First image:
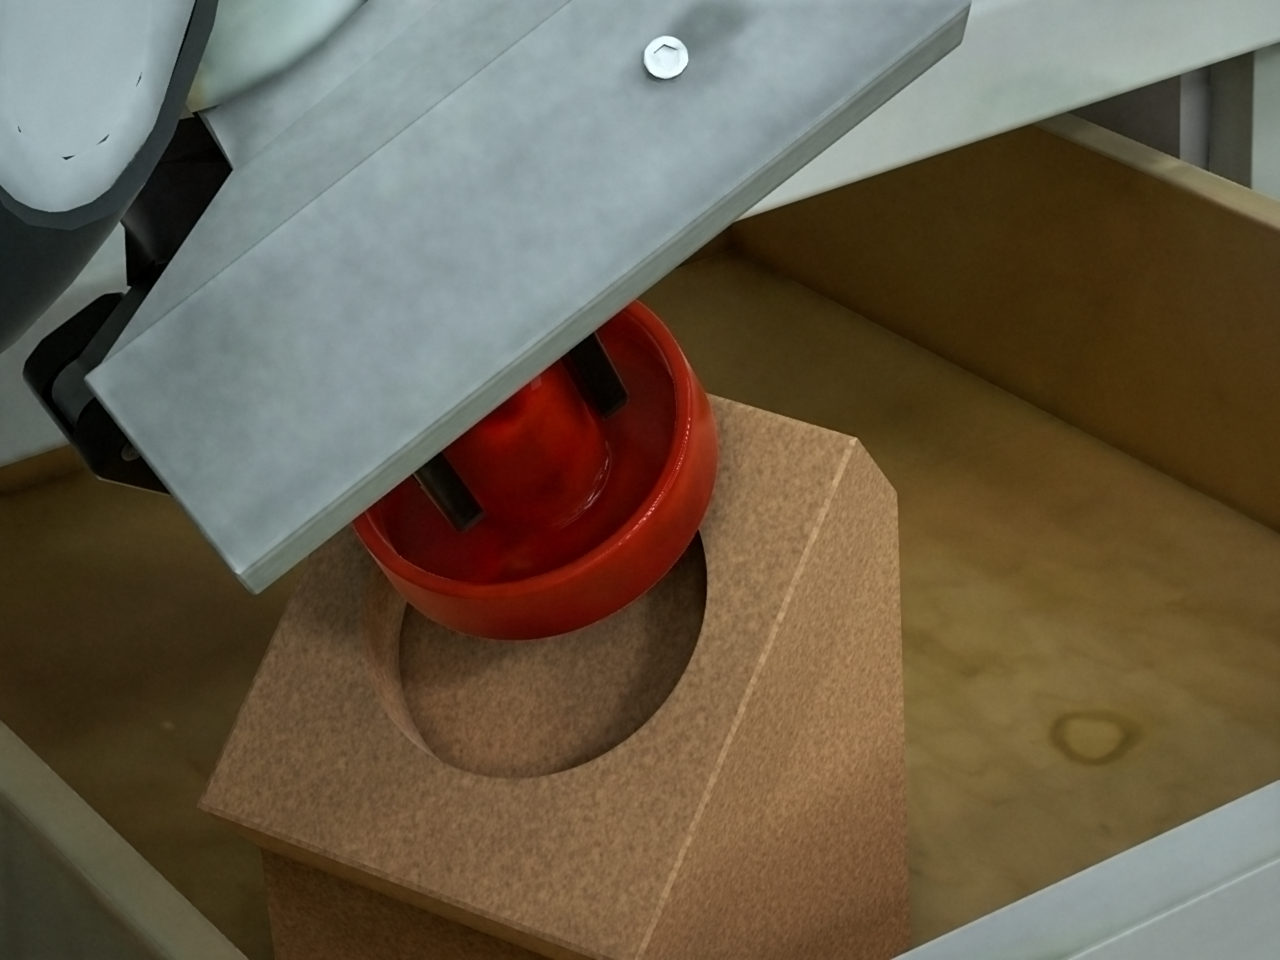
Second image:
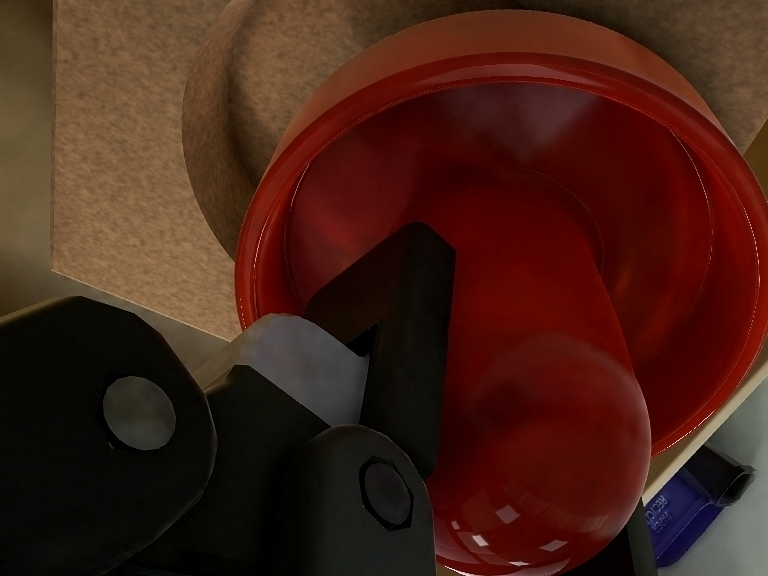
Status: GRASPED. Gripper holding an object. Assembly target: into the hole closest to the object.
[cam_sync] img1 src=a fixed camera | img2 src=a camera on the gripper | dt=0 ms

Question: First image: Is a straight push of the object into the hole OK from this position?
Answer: No. Swing the object's rear end 8° down in the image, pivoting on its leading end. Move the object 6.9 mm left and 21.3 mm down in the image. Then slide it straight in.
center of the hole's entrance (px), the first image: [531, 600]
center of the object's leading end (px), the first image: [543, 479]
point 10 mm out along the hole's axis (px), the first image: [514, 585]
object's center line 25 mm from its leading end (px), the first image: [504, 418]
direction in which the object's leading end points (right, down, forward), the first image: [0.28, 0.48, 0.83]
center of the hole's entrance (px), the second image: [377, 176]
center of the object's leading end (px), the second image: [490, 246]
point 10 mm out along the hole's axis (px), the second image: [363, 201]
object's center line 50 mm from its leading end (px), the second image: [503, 492]
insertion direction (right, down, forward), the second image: [0.23, -0.54, 0.81]
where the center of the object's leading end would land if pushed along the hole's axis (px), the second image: [498, 211]
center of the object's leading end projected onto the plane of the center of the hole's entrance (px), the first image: [564, 500]
